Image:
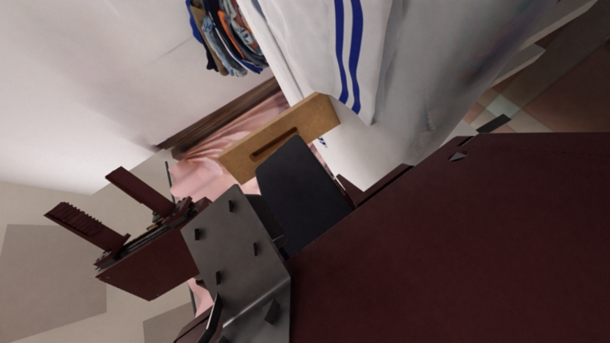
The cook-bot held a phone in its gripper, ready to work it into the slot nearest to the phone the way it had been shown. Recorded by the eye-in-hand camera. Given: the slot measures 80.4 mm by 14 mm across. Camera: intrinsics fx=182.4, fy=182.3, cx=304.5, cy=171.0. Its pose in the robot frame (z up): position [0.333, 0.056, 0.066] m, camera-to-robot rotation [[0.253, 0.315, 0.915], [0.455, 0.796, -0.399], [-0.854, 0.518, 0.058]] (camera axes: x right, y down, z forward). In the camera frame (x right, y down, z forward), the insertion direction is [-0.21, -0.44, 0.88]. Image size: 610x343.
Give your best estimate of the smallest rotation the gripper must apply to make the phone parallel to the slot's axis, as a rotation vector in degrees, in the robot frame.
[2, 2, 16]

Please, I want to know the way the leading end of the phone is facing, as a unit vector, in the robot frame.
[0.36, -0.93, 0.05]

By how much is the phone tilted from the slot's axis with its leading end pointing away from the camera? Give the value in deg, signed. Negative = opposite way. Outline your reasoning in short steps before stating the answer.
Leading end at [276, 152]
50 mm back along its center line: [288, 177]
If it were straight, that would be at [279, 169]
The difference has a component of 10.3 px away from the camera
At about 0.85 px/mm, that's 10.3 / 0.85 = 12.1 mm
Its tail end leans asin(12.1 / 50) = 14° that way, so its leading end points towards the camera
Answer: -14

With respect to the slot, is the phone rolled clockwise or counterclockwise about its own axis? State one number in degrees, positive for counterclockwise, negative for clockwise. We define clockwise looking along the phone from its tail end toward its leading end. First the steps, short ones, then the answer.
Across its leading end, its midline runs from [257, 169] to [295, 135]
Matched to the slot, that would run from [254, 167] to [298, 138]
So it's rolled about 10° counterclockwise
Answer: 10

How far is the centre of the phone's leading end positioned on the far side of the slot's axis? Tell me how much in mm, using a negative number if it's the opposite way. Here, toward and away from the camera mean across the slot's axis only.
-0.3

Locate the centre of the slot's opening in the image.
[274, 144]

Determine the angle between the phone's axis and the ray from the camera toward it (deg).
36°

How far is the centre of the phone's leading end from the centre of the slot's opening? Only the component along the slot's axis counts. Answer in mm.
Hard to tell from this far: about 29 to 56 mm. A closer look would settle it.

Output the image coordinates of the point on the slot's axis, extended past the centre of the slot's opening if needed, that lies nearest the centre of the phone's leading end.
[276, 152]

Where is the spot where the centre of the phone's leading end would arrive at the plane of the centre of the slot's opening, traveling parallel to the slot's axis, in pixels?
[274, 144]
